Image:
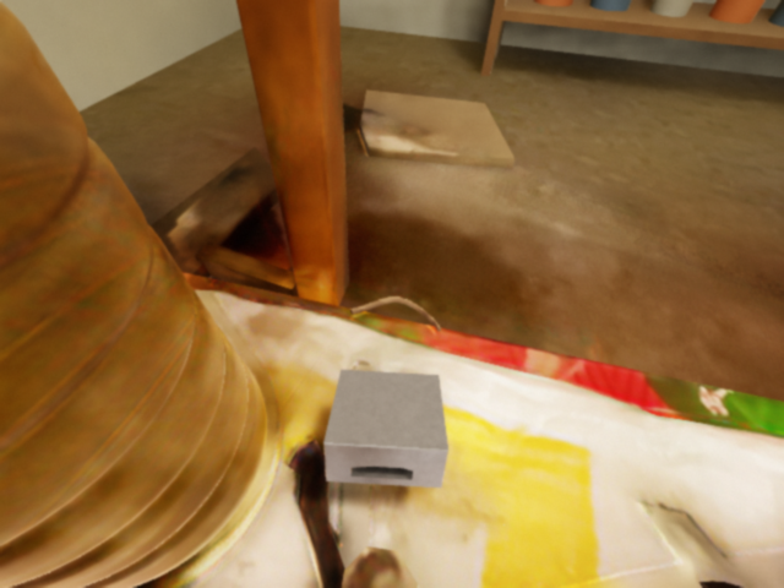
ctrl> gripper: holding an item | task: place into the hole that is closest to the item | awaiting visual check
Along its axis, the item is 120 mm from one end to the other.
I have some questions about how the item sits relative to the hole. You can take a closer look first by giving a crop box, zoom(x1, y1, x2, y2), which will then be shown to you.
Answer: zoom(310, 408, 490, 588)
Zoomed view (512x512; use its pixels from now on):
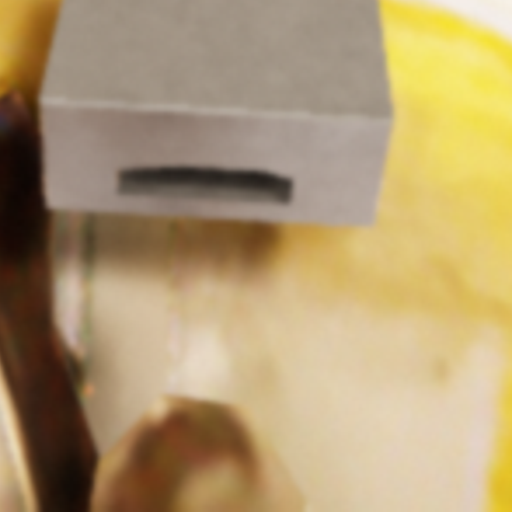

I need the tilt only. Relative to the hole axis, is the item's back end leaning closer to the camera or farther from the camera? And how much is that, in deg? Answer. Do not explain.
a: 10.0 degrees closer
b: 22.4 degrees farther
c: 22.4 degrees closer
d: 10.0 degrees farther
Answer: c

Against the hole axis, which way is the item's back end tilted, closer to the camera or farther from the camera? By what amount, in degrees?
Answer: 22.4 degrees closer

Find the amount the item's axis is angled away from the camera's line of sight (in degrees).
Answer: 41.1

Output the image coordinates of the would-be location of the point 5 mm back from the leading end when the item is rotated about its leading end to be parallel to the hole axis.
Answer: [197, 470]

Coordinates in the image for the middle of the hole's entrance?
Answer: [204, 183]

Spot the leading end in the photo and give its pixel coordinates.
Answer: [200, 406]

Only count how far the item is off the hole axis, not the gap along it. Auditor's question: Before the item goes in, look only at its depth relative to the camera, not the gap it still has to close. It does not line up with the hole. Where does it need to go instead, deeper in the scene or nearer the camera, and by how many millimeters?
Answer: Deeper in the scene, 0.9 mm

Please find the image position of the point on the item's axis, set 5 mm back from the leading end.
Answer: [199, 454]

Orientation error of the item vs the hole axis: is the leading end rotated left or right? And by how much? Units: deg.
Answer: 0.7 degrees left

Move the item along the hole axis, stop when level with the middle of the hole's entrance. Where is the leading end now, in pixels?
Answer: [212, 178]

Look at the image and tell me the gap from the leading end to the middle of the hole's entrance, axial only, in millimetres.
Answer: 22.5
